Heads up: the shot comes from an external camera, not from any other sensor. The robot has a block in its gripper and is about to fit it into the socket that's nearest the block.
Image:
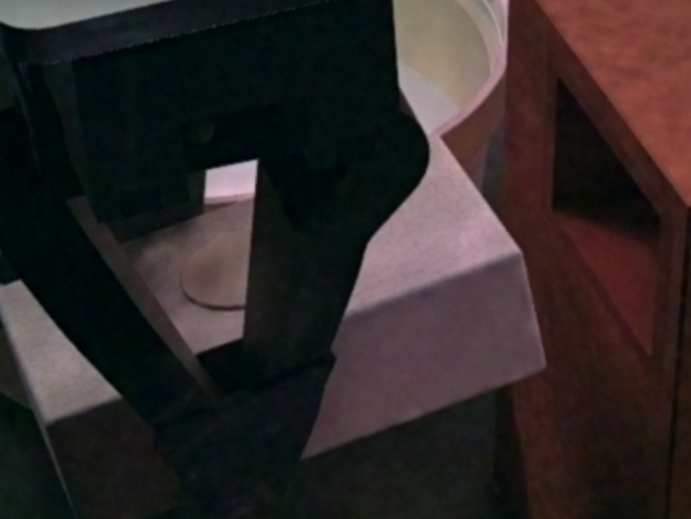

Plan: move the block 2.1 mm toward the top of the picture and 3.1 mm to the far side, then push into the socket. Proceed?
Not yet. That move goes the wrong way. Swing the block's back end 9° toward the top of the picture and 6° to the near side, pivoting on its leading end. Twist it 4° clockwise, as seen from its back end. Move the block 2.1 mm toward the top of the picture and 3.1 mm to the near side. Then push it straight in.
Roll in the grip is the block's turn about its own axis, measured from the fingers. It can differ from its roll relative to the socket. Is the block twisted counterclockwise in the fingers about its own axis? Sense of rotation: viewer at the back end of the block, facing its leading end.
yes
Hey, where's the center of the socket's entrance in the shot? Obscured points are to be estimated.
(603, 213)
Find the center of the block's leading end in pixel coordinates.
(492, 247)
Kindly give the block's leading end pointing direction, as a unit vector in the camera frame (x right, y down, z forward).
[0.93, -0.34, 0.13]
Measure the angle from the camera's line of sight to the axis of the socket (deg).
71
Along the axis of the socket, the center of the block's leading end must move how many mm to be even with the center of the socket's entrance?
17.1 mm
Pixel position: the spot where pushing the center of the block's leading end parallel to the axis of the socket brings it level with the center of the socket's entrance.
(599, 228)
